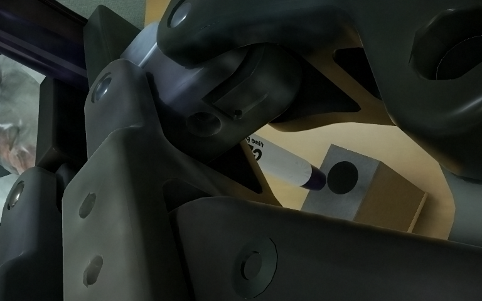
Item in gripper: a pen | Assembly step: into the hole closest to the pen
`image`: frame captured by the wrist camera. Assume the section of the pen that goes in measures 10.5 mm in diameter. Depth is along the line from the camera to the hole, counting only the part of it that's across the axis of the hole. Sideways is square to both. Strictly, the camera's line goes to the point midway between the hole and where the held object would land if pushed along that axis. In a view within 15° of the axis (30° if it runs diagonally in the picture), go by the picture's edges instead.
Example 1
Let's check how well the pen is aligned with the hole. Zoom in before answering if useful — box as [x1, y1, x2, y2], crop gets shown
[270, 120, 410, 260]
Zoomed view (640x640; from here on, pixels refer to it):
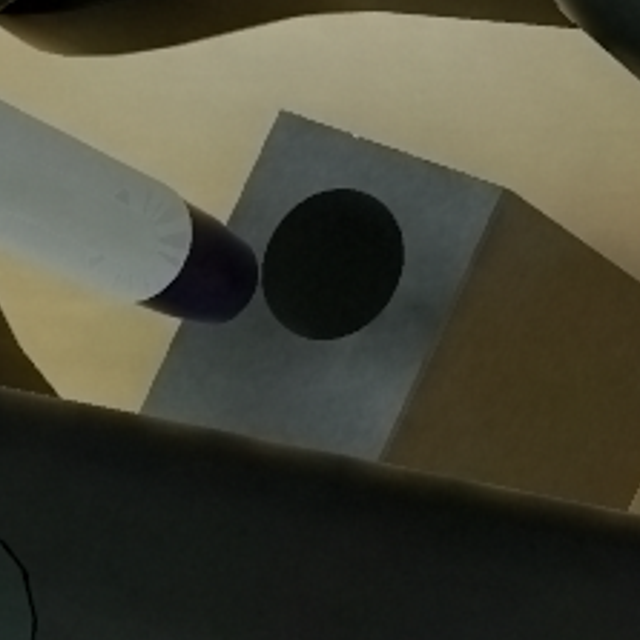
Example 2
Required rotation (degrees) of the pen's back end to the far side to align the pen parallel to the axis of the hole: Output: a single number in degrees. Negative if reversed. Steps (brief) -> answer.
If it were straight, the pen would be seen about 35° from end-on
It's seen about 35° from end-on
Its back end leans 35 - 35 = 0°
=> 0
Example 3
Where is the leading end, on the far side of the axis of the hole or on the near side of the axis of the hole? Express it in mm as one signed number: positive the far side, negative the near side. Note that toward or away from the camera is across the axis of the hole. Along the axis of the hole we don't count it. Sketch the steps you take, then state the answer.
Leading end at (229, 284), hole at (331, 263)
Gap along the axis ≈ 9.4 mm
Pushed straight in, it lands at (282, 313)
Its miss has a component of 17.8 px to the far side
Scale that way ≈ 9.58 px/mm
Offset = 17.8 / 9.58 = 1.9 mm
=> +1.9
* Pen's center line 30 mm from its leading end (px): (27, 186)
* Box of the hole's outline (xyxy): [261, 188, 403, 340]
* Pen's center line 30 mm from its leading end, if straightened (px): (30, 179)
